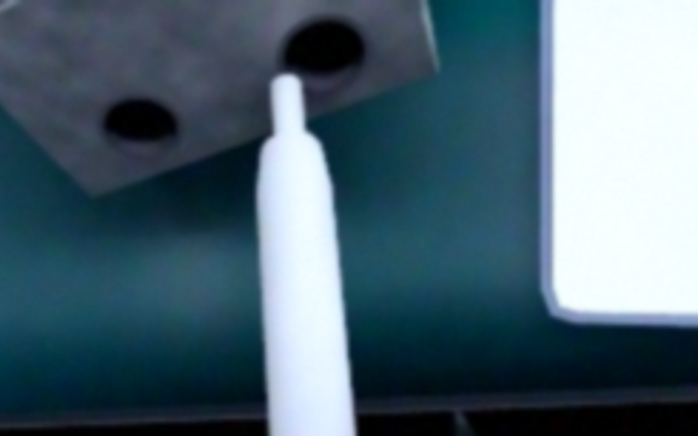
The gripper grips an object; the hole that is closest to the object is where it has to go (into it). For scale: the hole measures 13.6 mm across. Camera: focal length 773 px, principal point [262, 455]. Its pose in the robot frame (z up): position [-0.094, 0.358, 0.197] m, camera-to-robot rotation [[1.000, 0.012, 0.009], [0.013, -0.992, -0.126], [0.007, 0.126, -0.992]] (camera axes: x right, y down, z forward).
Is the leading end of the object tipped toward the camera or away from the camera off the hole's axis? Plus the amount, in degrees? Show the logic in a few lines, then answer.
If it were straight, the object would be seen about 43° from end-on
It's seen about 44° from end-on
Its back end leans 44 - 43 = 1° away from the camera, so its leading end points toward the camera
Answer: toward, 1 degree
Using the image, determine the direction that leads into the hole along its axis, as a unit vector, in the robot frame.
[-0.05, 0.87, -0.48]
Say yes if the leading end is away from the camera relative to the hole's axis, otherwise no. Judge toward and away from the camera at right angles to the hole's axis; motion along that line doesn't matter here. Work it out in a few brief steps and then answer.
Leading end at [286, 86], hole at [324, 57]
Gap along the axis ≈ 3.3 mm
Pushed straight in, it lands at [285, 72]
Its miss has a component of 10.1 px away from the camera
Scale that way ≈ 4.92 px/mm
Offset = 10.1 / 4.92 = 2.1 mm
Answer: yes
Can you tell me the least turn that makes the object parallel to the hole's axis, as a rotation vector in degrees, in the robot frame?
[-1, 0, 0]
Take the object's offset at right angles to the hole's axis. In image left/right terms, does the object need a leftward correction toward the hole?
No
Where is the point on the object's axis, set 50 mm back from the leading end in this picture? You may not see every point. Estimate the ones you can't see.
[305, 350]
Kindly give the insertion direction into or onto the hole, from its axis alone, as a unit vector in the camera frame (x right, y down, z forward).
[-0.04, -0.93, 0.37]
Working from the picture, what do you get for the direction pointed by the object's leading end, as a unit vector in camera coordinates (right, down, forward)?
[-0.04, -0.94, 0.35]
